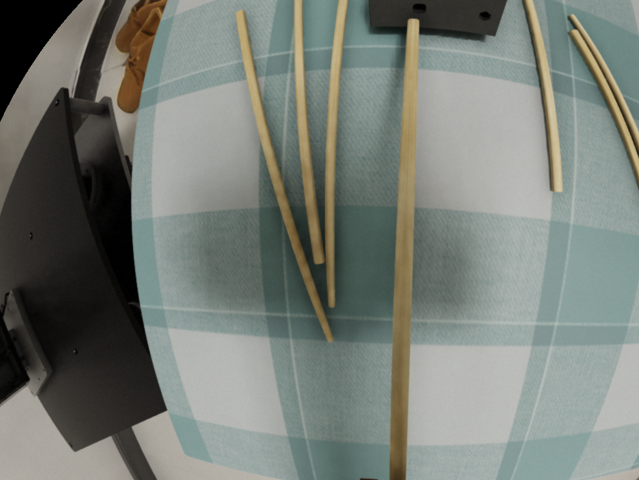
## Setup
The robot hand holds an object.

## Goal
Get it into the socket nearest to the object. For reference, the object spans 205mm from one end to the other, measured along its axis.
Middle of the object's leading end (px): (413, 22)
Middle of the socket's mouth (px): (419, 8)
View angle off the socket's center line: 30°
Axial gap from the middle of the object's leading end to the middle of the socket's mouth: 5 mm
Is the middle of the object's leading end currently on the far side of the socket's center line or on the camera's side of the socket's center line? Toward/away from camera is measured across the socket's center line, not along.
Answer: Far side
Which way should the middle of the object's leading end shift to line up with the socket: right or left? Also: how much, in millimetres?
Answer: 3 mm right
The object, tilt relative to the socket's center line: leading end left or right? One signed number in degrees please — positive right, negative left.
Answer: 0
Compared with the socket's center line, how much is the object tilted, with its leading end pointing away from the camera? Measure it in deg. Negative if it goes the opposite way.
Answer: 3
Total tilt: 3°
